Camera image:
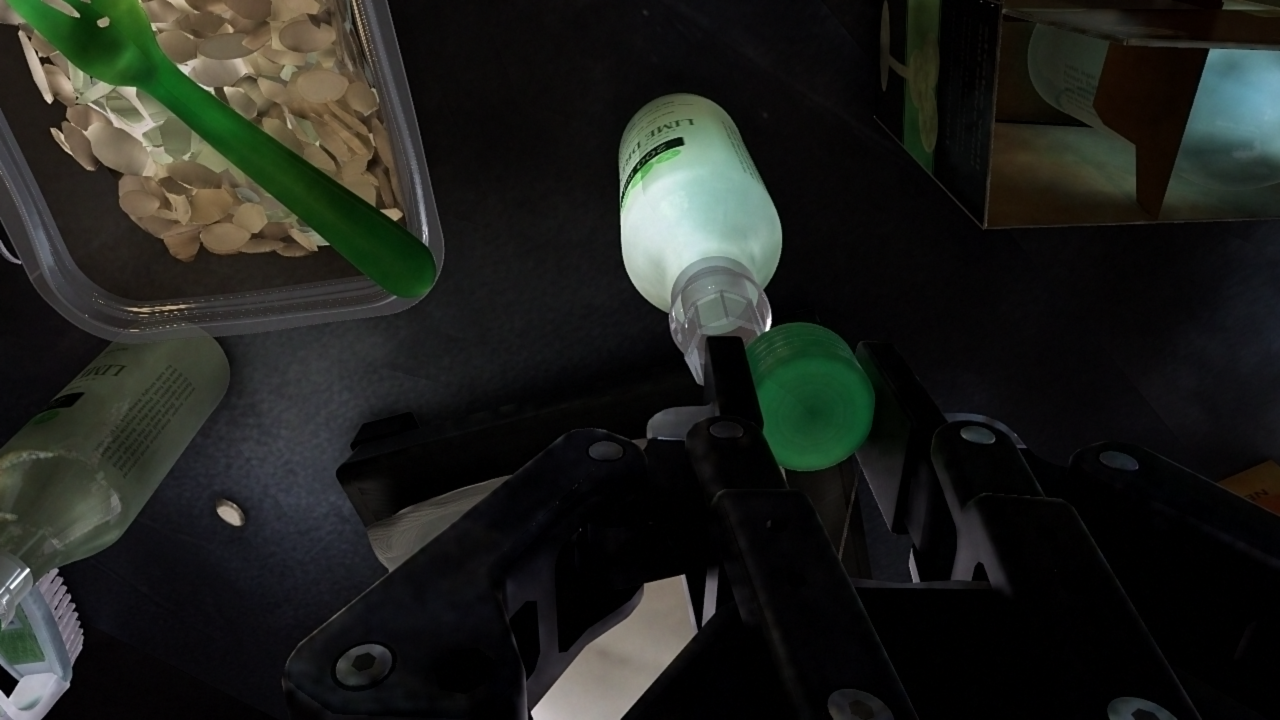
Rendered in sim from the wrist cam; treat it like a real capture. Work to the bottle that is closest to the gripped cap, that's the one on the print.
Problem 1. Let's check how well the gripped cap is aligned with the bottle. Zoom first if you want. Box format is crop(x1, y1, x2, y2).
crop(600, 270, 950, 620)
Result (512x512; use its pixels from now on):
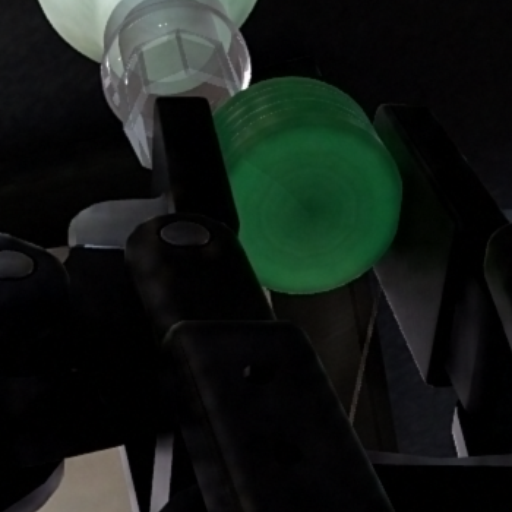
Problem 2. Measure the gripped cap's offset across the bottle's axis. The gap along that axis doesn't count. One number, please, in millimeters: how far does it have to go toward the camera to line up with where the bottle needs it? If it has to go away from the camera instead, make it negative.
-2.7 mm
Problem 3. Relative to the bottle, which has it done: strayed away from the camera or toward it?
toward
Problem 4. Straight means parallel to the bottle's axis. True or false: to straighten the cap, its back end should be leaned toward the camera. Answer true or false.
false
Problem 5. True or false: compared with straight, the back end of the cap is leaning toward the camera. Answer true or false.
true
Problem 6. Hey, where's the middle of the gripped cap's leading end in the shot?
(283, 158)
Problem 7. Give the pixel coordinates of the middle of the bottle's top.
(188, 125)
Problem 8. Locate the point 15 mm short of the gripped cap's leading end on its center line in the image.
(303, 201)
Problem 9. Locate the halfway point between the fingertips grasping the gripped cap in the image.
(284, 161)
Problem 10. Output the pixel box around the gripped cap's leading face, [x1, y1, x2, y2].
[195, 74, 371, 238]
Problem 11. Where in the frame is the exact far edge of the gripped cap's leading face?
(305, 234)
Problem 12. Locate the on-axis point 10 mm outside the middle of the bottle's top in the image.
(196, 158)
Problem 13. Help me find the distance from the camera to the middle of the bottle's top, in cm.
19.3 cm
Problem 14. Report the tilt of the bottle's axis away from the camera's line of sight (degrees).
31°
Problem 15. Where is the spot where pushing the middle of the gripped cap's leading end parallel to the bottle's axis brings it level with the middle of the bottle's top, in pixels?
(258, 89)
